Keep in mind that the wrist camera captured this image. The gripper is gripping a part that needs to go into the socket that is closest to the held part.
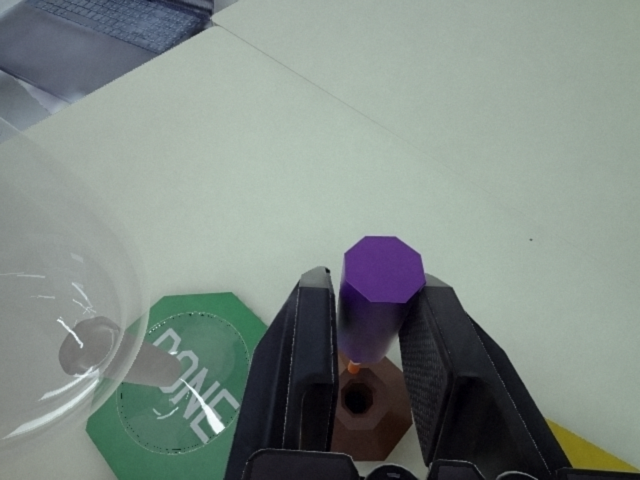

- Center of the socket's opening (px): (359, 397)
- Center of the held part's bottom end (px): (353, 369)
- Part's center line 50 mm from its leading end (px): (369, 315)
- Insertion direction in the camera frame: [0.04, 0.47, 0.88]
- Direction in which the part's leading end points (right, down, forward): [-0.02, 0.60, 0.80]
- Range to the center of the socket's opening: 15.1 cm
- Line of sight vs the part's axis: 18°

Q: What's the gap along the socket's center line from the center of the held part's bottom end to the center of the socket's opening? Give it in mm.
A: Hard to tell from nearly end-on: about 0 to 8 mm. A look from the side would help.
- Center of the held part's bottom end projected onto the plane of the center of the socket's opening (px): (352, 370)

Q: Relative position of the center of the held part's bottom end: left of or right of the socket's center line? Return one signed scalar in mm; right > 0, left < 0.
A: -2

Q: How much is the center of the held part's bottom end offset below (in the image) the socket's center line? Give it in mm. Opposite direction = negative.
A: -10

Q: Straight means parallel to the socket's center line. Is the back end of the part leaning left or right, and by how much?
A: Right, 3°

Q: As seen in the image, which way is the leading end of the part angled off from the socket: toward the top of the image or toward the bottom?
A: bottom

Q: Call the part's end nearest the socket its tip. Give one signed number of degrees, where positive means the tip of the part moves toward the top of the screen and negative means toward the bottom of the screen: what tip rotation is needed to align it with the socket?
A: 9
